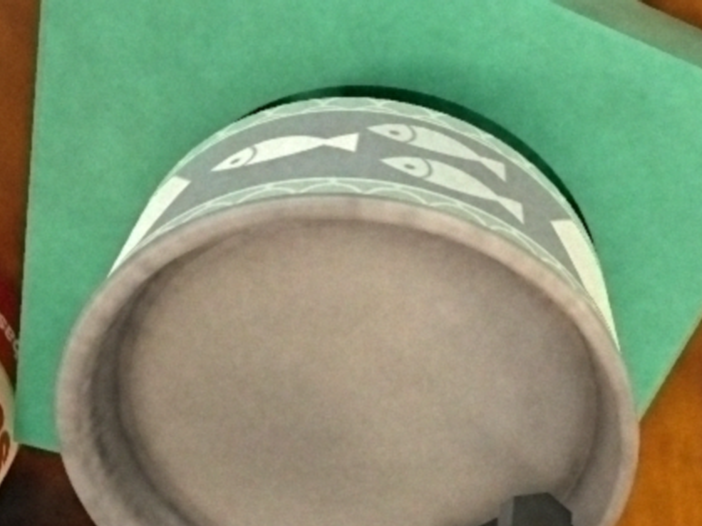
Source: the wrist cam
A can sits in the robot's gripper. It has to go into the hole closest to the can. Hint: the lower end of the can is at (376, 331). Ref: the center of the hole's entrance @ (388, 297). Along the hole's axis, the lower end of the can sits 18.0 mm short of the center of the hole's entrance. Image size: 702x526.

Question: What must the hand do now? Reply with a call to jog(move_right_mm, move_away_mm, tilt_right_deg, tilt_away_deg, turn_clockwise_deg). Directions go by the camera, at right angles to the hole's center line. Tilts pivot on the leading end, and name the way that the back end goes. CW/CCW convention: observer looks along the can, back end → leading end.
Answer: jog(0.9, 6.1, -2, 4, 0)
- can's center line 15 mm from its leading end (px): (369, 392)
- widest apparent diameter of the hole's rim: 441 px
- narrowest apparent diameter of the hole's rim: 363 px
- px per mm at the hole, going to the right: 6.5
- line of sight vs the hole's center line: 33.7°
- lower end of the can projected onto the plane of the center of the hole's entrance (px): (388, 263)
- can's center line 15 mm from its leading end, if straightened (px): (365, 397)
